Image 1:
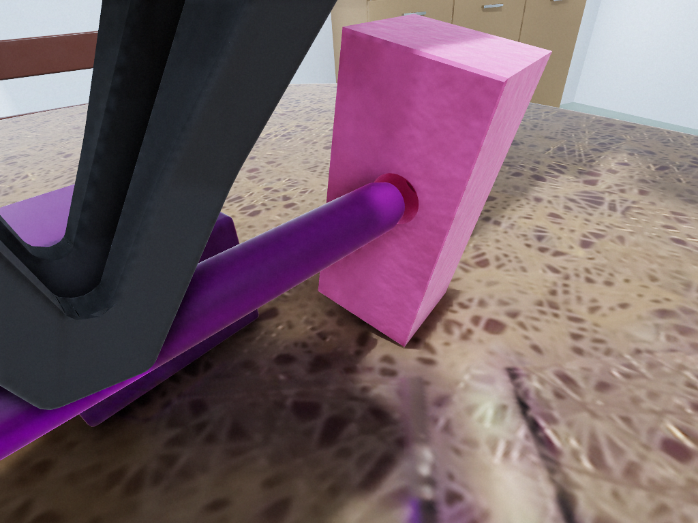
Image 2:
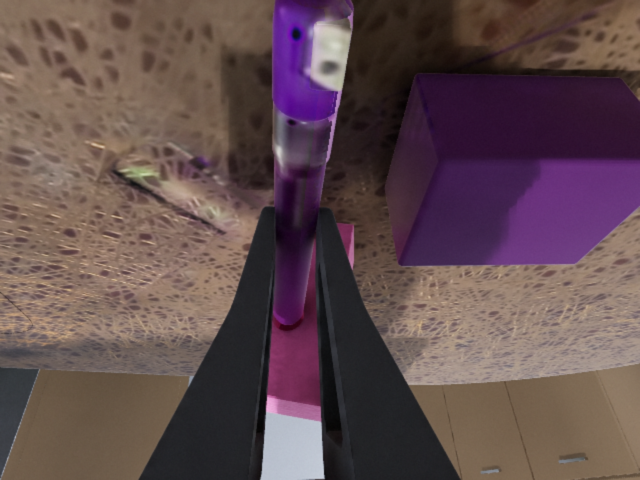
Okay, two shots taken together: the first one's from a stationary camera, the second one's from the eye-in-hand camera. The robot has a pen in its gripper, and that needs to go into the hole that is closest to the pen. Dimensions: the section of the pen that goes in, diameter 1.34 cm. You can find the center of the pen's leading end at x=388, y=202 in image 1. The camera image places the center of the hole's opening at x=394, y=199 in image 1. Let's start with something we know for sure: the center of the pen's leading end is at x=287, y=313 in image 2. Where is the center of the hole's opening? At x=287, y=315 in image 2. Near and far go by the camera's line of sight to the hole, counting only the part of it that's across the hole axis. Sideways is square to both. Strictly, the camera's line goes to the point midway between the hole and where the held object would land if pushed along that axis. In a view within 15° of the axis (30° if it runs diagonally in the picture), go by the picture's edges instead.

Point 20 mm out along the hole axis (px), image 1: x=351, y=233
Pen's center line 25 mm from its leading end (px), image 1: x=317, y=239
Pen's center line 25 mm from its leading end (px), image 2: x=290, y=287
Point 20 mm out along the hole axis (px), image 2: x=280, y=295
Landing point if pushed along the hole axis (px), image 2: x=288, y=315
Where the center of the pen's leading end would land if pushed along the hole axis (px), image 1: x=393, y=198

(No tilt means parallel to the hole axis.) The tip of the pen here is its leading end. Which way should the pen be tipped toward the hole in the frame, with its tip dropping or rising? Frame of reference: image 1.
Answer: rising

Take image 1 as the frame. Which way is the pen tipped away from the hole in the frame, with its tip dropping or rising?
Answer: dropping

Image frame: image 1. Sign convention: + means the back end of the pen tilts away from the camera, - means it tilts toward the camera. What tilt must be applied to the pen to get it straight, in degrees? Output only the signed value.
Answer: -7

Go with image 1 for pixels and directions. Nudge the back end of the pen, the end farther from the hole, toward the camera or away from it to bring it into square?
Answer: Toward the camera

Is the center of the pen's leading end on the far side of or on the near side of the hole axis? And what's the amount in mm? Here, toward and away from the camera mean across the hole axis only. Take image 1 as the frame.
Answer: 0.2 mm to the far side

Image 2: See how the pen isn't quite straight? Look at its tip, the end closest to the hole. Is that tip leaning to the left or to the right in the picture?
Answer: Left

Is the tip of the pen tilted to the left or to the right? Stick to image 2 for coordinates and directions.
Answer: The tip is tilted to the left.
